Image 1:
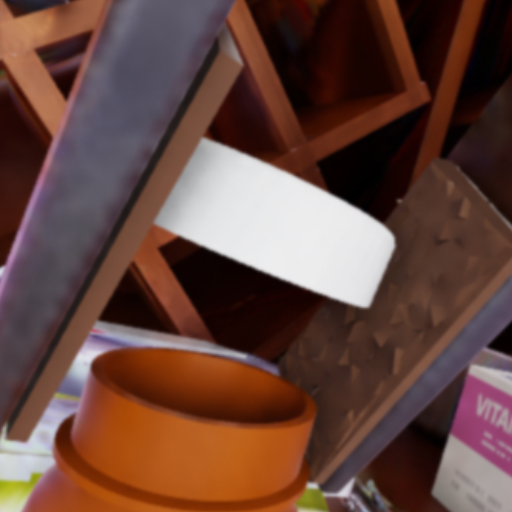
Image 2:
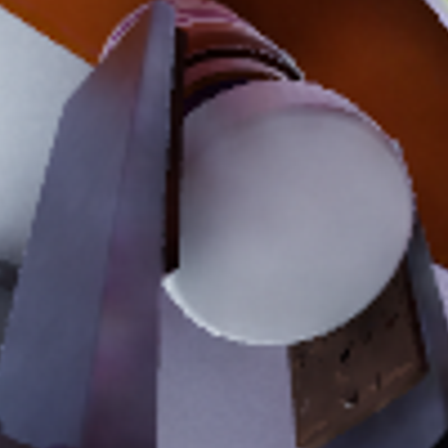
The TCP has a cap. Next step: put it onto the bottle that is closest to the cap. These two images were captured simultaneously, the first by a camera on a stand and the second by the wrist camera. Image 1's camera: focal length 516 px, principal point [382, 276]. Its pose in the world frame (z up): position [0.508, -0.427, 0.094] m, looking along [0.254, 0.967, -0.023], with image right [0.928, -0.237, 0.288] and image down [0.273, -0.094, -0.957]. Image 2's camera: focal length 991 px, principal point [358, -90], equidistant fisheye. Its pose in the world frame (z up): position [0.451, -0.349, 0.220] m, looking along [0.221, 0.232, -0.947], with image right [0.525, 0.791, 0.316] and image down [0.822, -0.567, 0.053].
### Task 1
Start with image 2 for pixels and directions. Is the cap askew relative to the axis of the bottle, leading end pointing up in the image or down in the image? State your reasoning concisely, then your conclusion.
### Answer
Leading end at [268, 200]
10 mm back along its center line: [291, 231]
If it were straight, that would be at [286, 225]
The difference has a component of 6.7 px down in the image
At about 6.87 px/mm, that's 6.7 / 6.87 = 1.0 mm
Its back end leans asin(1.0 / 10) = 6° that way, so its leading end points up in the image
Answer: Up
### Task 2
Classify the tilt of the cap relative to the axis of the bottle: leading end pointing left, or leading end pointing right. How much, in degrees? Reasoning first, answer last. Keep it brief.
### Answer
Leading end at [268, 200]
10 mm back along its center line: [291, 231]
If it were straight, that would be at [286, 225]
The difference has a component of 5.0 px right
At about 7.3 px/mm, that's 5.0 / 7.3 = 0.7 mm
Its back end leans asin(0.7 / 10) = 4° that way, so its leading end points left
Answer: 4 degrees left
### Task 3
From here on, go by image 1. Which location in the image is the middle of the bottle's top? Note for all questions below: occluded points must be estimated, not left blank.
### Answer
[211, 382]
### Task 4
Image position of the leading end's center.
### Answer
[250, 256]
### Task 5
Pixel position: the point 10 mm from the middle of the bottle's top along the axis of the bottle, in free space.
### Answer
[231, 315]
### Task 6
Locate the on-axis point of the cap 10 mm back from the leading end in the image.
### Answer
[278, 191]
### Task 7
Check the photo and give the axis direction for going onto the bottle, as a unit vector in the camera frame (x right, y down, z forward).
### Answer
[-0.29, 0.96, 0.02]
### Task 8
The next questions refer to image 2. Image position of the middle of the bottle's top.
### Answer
[239, 162]
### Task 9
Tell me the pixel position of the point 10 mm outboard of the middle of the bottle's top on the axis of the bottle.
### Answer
[252, 182]
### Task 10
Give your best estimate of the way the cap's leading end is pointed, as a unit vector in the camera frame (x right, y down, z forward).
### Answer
[-0.38, -0.15, 0.91]
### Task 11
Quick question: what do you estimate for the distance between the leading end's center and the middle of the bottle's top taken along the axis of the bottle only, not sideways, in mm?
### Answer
18.7
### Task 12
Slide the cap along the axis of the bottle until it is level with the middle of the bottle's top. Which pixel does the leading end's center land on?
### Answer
[241, 162]
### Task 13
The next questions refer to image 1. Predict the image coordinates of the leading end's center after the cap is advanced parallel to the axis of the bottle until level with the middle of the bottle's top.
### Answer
[213, 382]
